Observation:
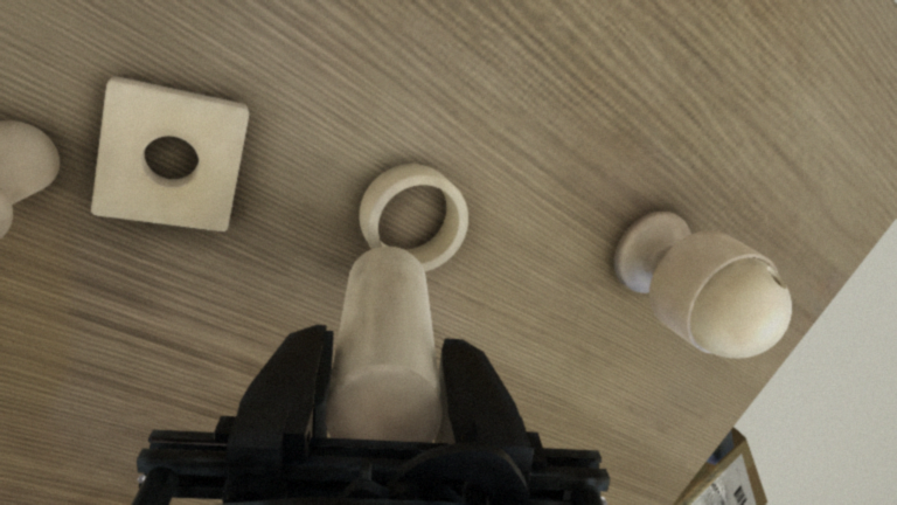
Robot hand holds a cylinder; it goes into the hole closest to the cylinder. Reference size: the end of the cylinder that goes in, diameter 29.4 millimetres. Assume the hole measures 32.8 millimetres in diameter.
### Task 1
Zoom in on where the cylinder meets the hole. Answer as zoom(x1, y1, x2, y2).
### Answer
zoom(240, 155, 590, 505)
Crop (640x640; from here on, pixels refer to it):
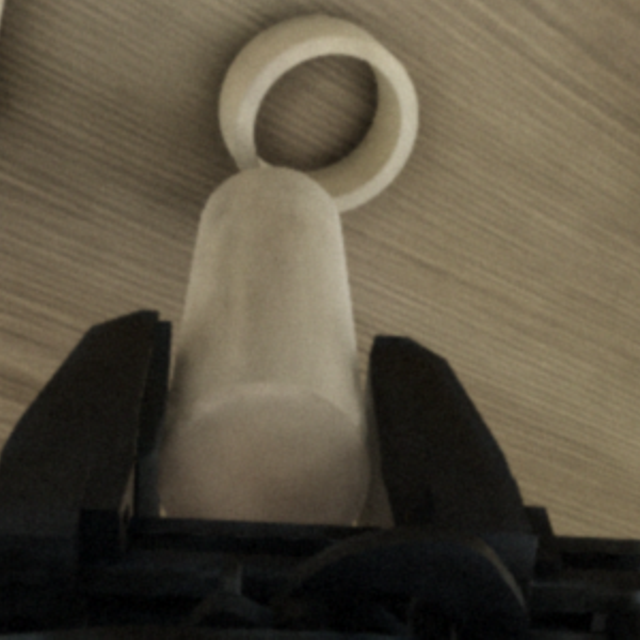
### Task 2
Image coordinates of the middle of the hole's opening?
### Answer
(329, 128)
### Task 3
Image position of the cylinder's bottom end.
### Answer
(270, 231)
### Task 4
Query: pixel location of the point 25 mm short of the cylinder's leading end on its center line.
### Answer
(269, 281)
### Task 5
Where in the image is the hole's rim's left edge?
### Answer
(253, 138)
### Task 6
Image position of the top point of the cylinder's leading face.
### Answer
(267, 164)
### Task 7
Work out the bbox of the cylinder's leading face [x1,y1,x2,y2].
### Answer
[199, 164, 340, 295]
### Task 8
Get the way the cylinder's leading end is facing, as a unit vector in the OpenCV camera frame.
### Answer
[-0.08, -0.33, 0.94]
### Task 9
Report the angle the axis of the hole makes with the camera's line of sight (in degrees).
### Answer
27.5
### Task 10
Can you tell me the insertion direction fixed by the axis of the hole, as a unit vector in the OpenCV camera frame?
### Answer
[-0.33, -0.39, 0.86]
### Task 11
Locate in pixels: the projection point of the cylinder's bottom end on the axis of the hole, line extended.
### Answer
(341, 143)
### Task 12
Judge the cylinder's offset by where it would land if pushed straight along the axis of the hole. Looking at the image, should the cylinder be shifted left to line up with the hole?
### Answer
No
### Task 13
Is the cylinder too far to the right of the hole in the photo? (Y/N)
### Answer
N
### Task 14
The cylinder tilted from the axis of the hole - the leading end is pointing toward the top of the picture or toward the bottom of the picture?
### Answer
down
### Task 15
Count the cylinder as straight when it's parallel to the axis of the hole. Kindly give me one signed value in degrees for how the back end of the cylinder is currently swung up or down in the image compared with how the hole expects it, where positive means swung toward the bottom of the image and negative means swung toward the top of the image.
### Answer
-5.2°
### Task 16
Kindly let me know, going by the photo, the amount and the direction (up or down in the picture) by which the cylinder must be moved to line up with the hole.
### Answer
Up, 17.6 mm
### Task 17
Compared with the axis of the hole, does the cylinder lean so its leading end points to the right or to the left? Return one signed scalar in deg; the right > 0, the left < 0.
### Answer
14.6
